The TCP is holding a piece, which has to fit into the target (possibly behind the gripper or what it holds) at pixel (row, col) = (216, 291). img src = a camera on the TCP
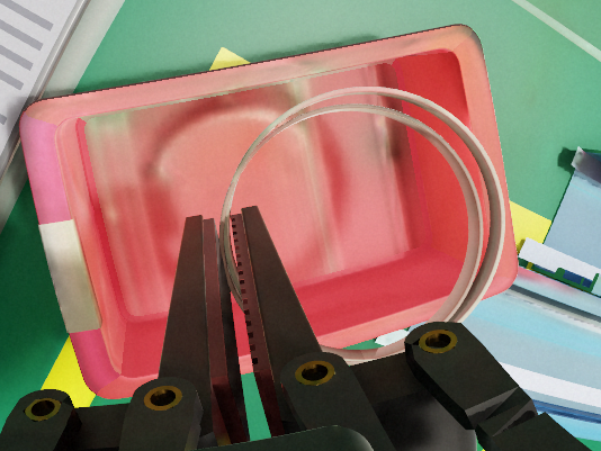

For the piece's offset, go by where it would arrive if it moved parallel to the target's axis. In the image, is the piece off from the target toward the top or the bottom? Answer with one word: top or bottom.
bottom
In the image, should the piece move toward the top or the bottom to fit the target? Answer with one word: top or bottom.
top
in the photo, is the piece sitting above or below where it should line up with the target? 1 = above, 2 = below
2
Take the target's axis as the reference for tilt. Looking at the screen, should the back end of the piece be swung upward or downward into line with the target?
downward
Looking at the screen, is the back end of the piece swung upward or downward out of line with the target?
upward
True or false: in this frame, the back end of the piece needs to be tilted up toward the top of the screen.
False
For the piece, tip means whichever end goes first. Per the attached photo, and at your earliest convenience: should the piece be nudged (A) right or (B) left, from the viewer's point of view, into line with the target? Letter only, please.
B
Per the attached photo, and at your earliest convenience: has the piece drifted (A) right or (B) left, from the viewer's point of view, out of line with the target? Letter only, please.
A
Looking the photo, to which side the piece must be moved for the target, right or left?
Left
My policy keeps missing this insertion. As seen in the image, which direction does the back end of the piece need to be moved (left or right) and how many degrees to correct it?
Right, 9 degrees
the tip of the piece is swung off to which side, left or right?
right
